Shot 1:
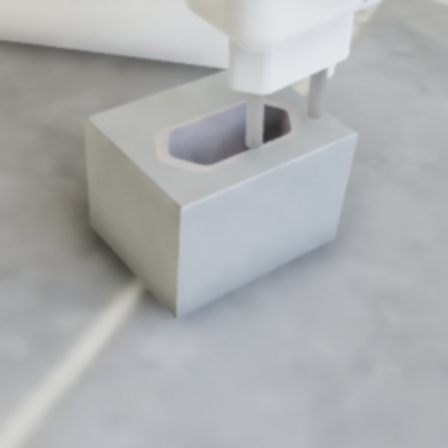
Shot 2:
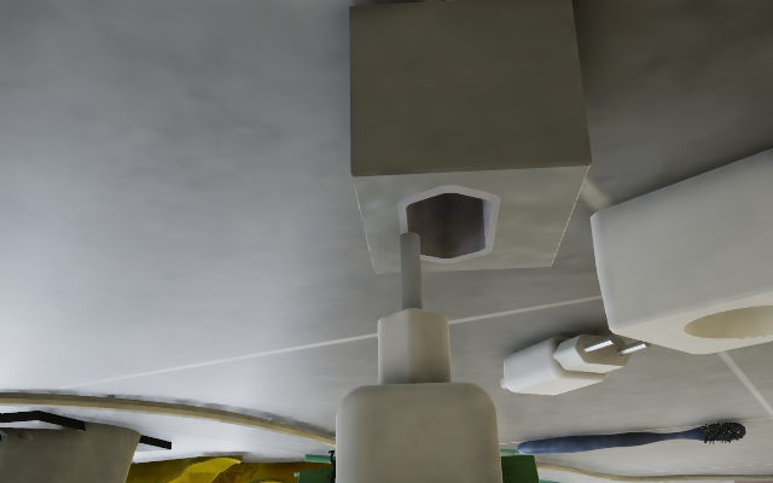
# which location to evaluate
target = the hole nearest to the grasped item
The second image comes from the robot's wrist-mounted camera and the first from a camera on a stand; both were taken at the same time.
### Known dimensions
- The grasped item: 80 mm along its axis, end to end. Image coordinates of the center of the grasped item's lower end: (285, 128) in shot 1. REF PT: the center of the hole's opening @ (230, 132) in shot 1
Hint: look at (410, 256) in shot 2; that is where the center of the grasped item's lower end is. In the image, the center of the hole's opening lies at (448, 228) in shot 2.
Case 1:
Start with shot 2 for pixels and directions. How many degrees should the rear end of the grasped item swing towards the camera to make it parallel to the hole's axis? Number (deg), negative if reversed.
-6

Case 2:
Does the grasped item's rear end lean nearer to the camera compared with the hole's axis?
Yes

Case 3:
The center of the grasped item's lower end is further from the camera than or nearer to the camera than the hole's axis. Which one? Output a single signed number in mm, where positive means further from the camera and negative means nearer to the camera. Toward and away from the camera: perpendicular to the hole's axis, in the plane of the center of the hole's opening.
10.0

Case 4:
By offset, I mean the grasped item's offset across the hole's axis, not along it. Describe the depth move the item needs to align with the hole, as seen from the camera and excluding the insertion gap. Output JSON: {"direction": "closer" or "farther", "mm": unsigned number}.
{"direction": "closer", "mm": 10.0}
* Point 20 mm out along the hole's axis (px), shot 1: (237, 55)
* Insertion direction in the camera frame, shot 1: [-0.05, 0.74, 0.68]
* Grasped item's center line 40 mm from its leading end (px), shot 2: (418, 453)
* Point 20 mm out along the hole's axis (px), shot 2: (453, 329)
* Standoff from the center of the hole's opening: 1.8 mm
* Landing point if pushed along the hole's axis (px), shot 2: (410, 248)
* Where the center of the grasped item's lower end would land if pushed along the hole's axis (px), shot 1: (284, 135)
